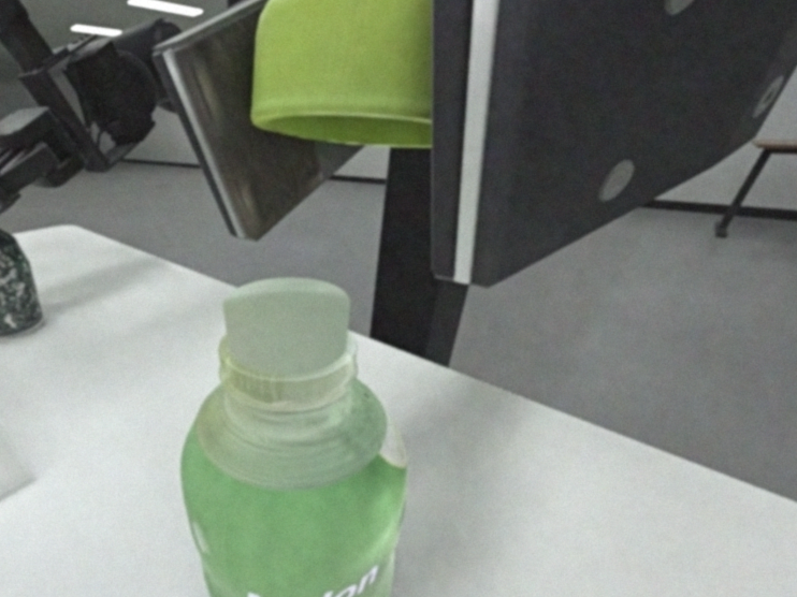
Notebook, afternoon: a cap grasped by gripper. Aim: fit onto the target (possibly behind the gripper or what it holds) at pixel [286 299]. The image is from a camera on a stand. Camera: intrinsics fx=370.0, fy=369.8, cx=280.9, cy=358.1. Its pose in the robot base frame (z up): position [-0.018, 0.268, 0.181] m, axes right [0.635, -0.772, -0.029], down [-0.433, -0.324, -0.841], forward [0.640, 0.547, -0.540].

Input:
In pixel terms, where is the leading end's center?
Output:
(366, 133)
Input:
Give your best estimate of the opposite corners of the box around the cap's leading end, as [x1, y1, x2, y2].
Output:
[250, 111, 492, 147]
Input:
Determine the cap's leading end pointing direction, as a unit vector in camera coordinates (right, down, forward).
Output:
[-0.08, 0.90, 0.43]
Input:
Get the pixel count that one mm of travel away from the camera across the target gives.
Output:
2.0
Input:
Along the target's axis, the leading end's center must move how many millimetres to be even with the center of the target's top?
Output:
29.2 mm
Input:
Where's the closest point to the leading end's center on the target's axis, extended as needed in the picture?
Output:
(281, 133)
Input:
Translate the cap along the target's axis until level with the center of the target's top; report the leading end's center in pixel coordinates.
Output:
(350, 326)
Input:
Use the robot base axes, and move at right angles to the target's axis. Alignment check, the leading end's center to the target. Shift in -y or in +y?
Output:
+y
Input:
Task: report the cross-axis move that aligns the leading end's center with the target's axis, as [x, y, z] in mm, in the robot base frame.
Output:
[2.6, 16.7, 0.0]
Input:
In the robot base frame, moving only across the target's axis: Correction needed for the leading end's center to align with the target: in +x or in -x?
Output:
+x
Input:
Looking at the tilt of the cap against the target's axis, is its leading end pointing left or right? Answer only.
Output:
Left
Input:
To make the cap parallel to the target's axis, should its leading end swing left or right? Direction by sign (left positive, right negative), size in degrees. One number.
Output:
-6
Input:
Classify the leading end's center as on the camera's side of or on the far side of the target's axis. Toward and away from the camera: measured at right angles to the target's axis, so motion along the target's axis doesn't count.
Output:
Camera's side
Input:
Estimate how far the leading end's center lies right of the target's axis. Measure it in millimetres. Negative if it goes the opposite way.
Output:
12.3
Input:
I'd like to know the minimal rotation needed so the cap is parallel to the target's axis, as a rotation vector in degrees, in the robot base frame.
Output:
[-1, -9, 0]
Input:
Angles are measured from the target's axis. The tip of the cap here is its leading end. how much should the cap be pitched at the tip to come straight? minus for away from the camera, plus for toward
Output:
-7°
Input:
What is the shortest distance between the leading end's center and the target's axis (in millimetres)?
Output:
16.9
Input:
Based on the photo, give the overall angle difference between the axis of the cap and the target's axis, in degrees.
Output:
9
